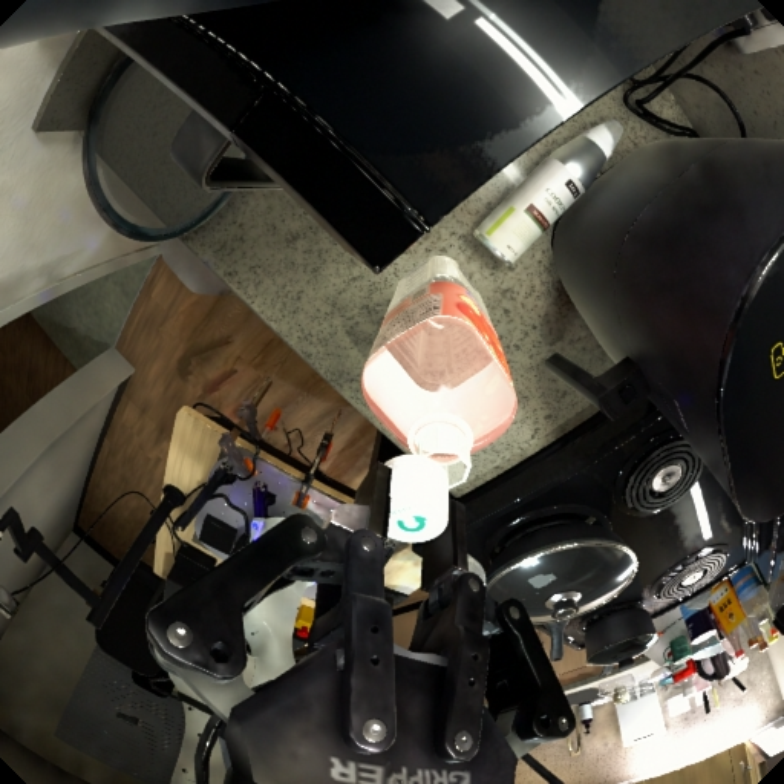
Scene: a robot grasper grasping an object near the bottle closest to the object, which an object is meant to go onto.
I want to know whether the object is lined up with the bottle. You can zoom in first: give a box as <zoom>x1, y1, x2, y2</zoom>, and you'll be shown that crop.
<zoom>310, 400, 480, 570</zoom>
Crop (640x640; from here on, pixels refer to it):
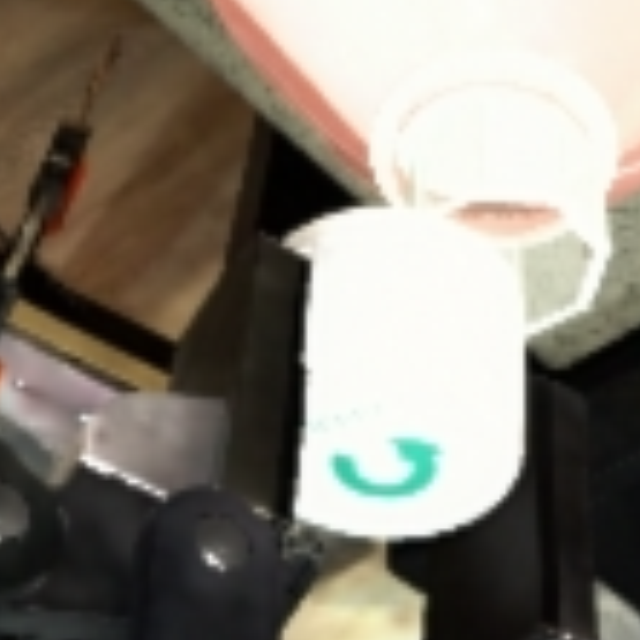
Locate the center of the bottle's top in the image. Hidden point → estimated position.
[503, 265]
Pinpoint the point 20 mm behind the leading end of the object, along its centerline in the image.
[378, 435]
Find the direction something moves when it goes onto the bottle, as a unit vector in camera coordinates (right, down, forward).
[0.11, -0.50, 0.86]
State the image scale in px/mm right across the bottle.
8.5
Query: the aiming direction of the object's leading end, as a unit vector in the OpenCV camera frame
[0.10, -0.49, 0.87]
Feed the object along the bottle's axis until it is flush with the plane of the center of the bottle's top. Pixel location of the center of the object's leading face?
[393, 275]
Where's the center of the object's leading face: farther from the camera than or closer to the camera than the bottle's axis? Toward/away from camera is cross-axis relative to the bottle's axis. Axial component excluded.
farther
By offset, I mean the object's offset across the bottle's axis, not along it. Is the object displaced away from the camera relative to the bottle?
Yes
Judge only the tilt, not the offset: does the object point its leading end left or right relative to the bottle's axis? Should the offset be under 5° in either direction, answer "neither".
neither
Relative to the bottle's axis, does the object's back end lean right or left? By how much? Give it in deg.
right, 0.2°
